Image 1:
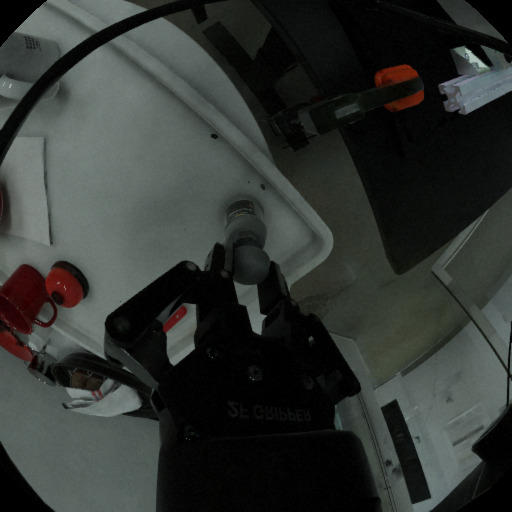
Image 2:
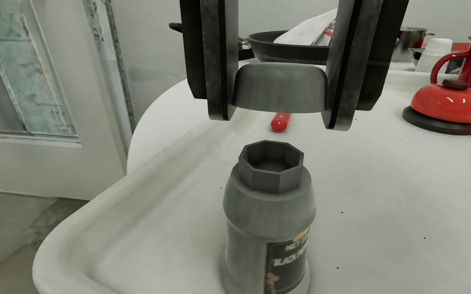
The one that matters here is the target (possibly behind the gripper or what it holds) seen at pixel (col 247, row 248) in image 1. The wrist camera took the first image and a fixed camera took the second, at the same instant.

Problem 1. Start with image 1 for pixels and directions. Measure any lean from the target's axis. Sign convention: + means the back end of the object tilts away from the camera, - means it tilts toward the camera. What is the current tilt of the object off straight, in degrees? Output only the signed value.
+10
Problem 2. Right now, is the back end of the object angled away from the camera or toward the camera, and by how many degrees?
Away from the camera, 10 degrees
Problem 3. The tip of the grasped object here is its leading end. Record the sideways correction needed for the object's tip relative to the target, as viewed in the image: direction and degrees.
Left, 8°
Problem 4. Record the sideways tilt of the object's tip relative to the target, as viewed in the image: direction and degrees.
Right, 8°
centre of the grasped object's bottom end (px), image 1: (248, 261)
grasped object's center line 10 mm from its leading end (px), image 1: (247, 272)
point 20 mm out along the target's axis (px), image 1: (248, 263)
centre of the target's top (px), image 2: (271, 155)
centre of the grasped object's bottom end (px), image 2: (277, 105)
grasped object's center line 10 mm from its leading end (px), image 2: (280, 73)
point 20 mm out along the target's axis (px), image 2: (275, 104)
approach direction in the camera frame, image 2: [0.01, 0.87, 0.49]
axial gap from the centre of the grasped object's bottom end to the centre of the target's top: 20 mm
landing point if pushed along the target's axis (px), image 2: (274, 157)
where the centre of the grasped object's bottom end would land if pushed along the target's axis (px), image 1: (246, 246)
